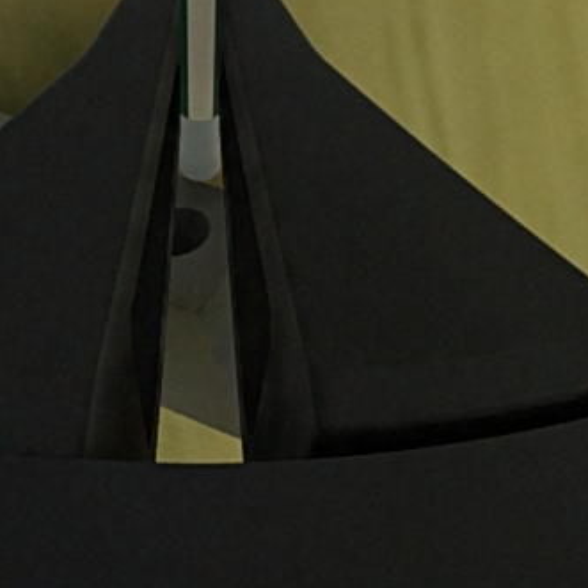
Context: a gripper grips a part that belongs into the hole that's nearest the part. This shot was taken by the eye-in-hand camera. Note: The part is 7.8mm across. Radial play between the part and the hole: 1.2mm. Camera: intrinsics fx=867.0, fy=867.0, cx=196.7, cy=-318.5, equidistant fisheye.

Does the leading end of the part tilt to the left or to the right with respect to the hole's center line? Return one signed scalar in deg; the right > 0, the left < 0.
-8

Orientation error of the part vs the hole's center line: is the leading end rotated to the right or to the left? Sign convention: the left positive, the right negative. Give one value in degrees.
8

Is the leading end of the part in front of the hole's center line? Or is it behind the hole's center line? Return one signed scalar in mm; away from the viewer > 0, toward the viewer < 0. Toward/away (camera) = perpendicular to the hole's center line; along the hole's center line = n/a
11

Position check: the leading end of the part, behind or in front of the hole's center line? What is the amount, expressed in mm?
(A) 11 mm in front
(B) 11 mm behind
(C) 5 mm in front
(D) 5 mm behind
B

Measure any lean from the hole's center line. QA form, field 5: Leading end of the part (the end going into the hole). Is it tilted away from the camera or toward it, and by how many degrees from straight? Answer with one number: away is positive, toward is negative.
17°

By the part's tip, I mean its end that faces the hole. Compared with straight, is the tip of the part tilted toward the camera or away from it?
The tip is tilted 17° away from the camera.
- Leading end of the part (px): [199, 166]
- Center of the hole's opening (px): [176, 231]
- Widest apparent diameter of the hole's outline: 69 px
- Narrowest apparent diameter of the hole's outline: 47 px
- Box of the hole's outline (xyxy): [142, 208, 210, 256]
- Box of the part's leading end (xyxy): [179, 149, 220, 183]
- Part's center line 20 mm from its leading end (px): [200, 94]
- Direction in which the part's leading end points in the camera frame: [0.00, 0.90, 0.44]
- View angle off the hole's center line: 44°
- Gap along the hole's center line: 2 mm
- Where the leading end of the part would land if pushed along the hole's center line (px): [201, 173]
